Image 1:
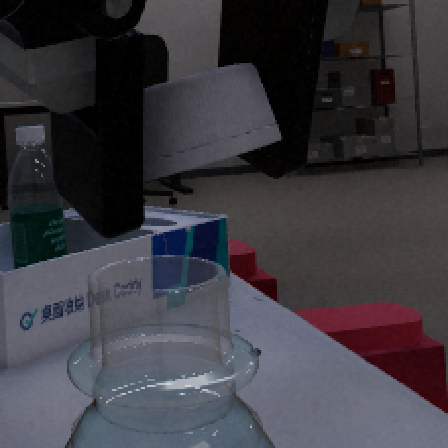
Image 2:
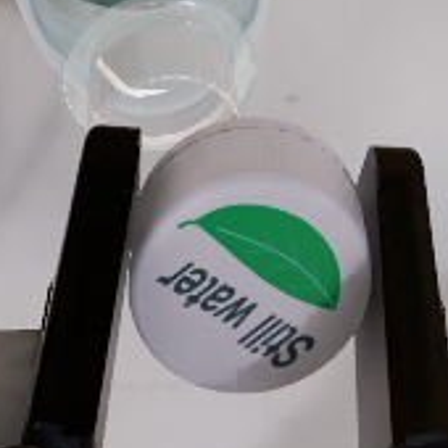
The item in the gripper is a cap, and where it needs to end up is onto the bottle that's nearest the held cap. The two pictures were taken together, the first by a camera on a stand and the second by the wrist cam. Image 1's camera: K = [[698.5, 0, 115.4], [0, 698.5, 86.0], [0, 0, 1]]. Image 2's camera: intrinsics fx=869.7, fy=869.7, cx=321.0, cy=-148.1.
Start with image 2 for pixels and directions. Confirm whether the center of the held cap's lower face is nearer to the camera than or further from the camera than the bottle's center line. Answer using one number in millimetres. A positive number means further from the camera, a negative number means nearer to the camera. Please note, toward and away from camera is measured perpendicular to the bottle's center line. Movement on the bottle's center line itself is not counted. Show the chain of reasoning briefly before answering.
Image 2: leading end at (248, 220), bottle at (167, 138)
Image 1: leading end at (197, 163), bottle at (156, 271)
Let g be the gap along the axis, d the offset away from image 2's camera, and s the offset to the right in image 2
s ≈ 10.1 mm
In image 2 it looks 13.4 mm out along the axis: 0.63 g + 0.77 d - 0.04 s = 13.4
In image 1 it looks 19.5 mm out along the axis: 0.97 g - 0.18 d + 0.17 s = 19.5
Solving: g = 18.8 mm, d = 2.5 mm
Final answer: 2.5
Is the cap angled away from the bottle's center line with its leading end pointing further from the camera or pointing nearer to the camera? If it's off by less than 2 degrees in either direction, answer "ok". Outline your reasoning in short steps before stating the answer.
If it were straight, the cap would be seen about 45° from end-on
It's seen about 32° from end-on
Its back end leans 45 - 32 = 13° nearer to the camera, so its leading end points further from the camera
Final answer: further
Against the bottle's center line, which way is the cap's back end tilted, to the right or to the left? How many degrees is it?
left, 6 degrees
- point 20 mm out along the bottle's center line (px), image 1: (150, 162)
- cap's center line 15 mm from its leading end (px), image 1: (174, 88)
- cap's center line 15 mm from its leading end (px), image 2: (251, 287)
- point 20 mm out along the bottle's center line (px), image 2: (177, 231)
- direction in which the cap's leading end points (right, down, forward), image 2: [-0.11, -0.16, 0.98]
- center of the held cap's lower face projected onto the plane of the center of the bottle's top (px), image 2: (230, 136)
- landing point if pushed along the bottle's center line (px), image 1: (203, 262)
